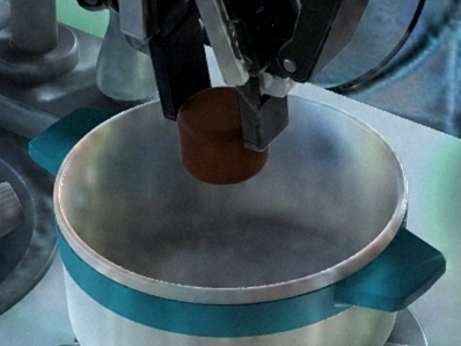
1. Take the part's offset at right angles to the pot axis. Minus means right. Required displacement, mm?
-1 mm
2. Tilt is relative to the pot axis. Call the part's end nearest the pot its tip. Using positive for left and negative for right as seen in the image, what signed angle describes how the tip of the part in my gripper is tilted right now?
-3°
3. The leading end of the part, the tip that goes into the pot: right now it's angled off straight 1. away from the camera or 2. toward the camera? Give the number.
1
